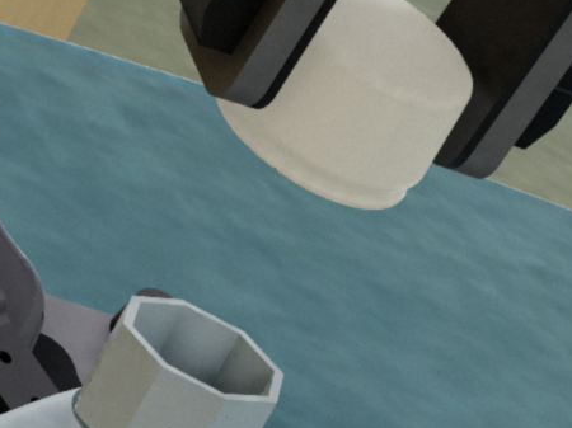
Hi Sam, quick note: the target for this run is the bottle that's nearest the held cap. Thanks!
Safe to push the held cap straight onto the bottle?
No. Swing the held cap's back end 4° left and 4° away from the camera, pivoting on its leading end. Shift the held cap 2 mm right and 2 mm toward the camera. Then push it straight on.
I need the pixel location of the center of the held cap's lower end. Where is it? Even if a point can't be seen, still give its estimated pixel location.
[309, 138]
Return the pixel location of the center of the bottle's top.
[204, 348]
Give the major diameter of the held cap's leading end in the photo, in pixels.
222 px
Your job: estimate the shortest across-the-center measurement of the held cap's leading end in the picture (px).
91 px
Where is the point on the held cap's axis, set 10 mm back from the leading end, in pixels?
[347, 81]
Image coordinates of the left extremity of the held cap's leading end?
[216, 77]
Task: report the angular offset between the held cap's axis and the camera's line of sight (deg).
66°
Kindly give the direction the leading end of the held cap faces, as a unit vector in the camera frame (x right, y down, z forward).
[-0.52, 0.73, 0.44]
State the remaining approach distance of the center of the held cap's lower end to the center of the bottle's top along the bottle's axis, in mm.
34 mm
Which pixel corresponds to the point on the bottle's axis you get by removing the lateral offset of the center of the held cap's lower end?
[317, 148]
